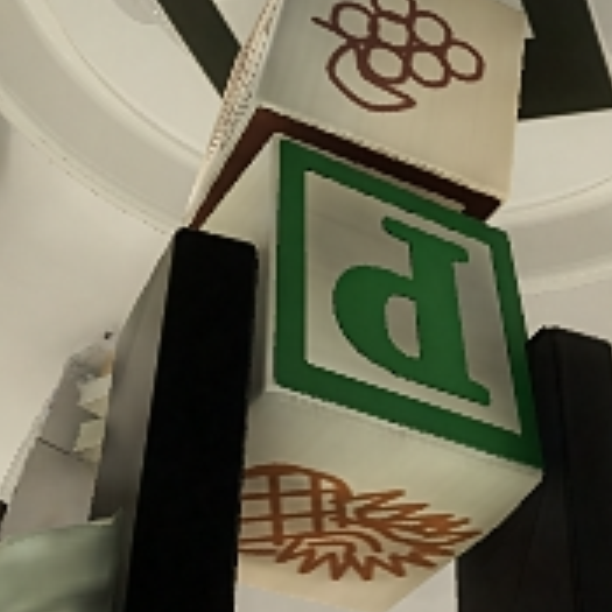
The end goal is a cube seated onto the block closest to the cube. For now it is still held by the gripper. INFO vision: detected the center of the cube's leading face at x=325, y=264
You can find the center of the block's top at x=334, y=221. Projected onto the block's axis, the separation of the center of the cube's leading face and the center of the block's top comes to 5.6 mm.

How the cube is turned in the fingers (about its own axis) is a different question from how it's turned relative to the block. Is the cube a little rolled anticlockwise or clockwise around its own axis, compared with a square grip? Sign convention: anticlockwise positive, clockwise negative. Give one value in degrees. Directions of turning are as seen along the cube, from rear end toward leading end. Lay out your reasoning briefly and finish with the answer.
Across its leading end, its midline runs from x=204, y=218 to x=435, y=306
Square in the fingers, that would run from x=196, y=232 to x=445, y=294
So it's rolled about 9° clockwise
Answer: -9
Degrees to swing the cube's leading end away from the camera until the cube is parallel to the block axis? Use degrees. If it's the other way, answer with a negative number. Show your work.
If it were straight, the cube would be seen about 58° from end-on
It's seen about 49° from end-on
Its rear end leans 58 - 49 = 9° nearer to the camera, so its leading end points further from the camera
Answer: -9
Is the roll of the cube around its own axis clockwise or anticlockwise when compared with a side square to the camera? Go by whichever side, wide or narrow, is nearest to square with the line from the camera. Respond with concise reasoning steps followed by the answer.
Across its leading end, its midline runs from x=204, y=218 to x=435, y=306
Square to the camera, that would run from x=189, y=269 to x=459, y=260
So it's rolled about 32° clockwise
Answer: Clockwise
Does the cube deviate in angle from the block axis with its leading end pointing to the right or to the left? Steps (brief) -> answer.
Leading end at x=325, y=264
20 mm back along its center line: x=328, y=425
If it were straight, that would be at x=287, y=438
The difference has a component of 37.2 px to the right
At about 10.34 px/mm, that's 37.2 / 10.34 = 3.6 mm
Its rear end leans asin(3.6 / 20) = 10° that way, so its leading end points to the left
Answer: Left
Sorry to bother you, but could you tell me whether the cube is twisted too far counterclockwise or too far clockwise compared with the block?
Clockwise
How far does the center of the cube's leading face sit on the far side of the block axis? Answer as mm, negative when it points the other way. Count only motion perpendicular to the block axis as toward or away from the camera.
0.3
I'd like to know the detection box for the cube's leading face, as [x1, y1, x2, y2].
[142, 129, 512, 373]
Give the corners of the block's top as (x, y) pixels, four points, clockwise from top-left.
x=252, y=99, x=513, y=202, x=399, y=318, x=174, y=237
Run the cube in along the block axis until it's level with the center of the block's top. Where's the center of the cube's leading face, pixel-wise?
x=334, y=222
